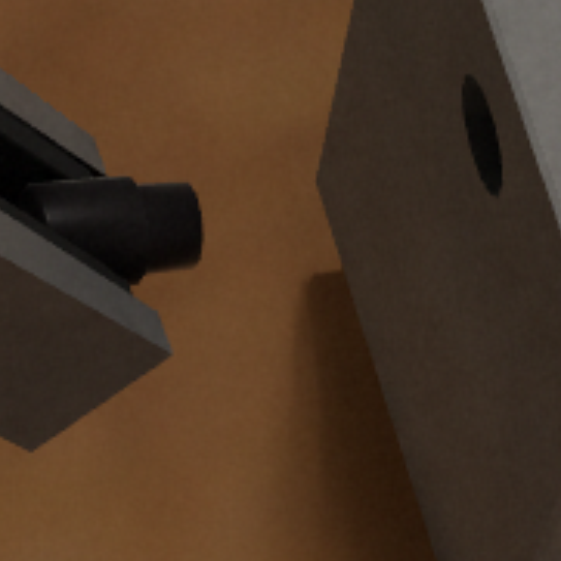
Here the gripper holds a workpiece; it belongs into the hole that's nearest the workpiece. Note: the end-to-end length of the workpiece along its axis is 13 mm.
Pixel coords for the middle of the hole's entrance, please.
(482, 135)
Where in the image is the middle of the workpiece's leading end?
(188, 225)
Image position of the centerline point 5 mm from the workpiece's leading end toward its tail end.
(124, 230)
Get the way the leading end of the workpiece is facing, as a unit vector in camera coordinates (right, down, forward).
[0.93, -0.07, 0.37]
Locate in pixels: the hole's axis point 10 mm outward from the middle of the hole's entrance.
(354, 165)
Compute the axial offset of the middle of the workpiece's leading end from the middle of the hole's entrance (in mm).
23 mm
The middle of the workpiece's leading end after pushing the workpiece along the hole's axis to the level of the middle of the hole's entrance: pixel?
(483, 156)
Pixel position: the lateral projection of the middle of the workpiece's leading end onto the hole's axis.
(185, 204)
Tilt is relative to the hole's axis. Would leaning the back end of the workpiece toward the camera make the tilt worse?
Yes
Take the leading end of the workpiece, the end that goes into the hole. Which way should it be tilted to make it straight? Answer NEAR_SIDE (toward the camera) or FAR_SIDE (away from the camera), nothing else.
NEAR_SIDE
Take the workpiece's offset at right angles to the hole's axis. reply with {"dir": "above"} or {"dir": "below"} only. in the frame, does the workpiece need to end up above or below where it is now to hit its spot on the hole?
{"dir": "above"}
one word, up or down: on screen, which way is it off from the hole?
down
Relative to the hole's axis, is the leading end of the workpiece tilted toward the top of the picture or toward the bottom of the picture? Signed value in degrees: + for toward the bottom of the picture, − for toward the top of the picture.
8
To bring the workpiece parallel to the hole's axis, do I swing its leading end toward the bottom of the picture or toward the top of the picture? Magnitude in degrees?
up, 8°
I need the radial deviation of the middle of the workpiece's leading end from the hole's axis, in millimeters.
2 mm
